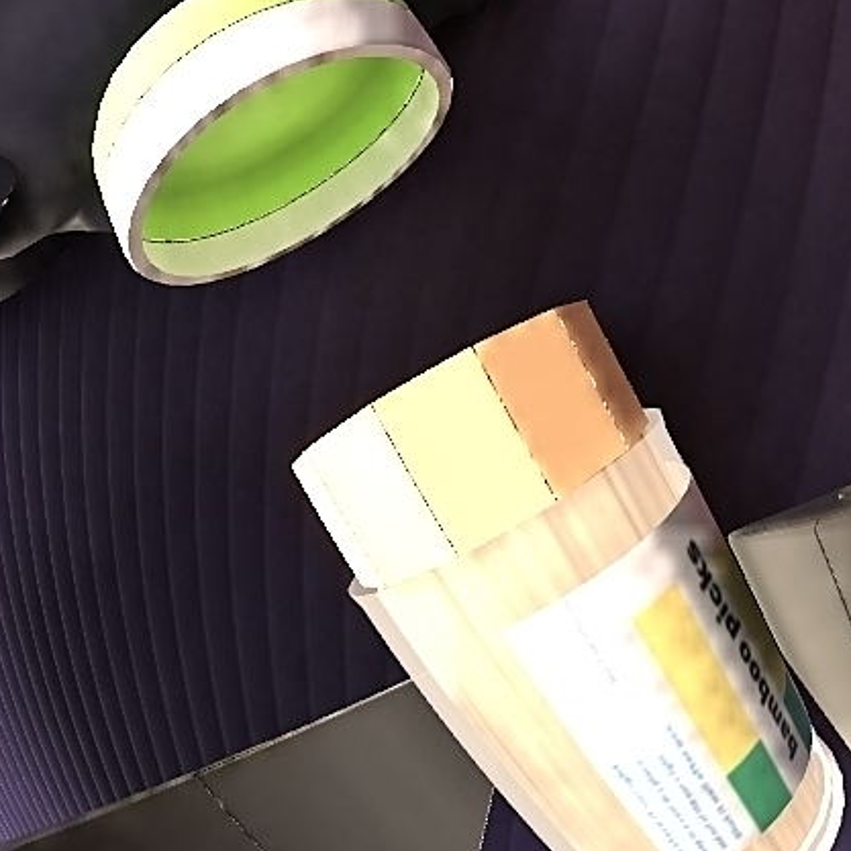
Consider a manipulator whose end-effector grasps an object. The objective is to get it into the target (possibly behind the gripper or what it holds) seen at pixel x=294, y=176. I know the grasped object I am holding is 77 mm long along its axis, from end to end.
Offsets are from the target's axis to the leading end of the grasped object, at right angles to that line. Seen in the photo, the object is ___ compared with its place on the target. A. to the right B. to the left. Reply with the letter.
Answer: A
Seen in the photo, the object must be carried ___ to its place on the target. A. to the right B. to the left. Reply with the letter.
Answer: B
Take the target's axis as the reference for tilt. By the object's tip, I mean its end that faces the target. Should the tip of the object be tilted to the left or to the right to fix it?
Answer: The tip should be tilted to the left.
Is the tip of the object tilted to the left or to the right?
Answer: The tip is tilted to the right.
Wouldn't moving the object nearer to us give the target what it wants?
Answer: Yes
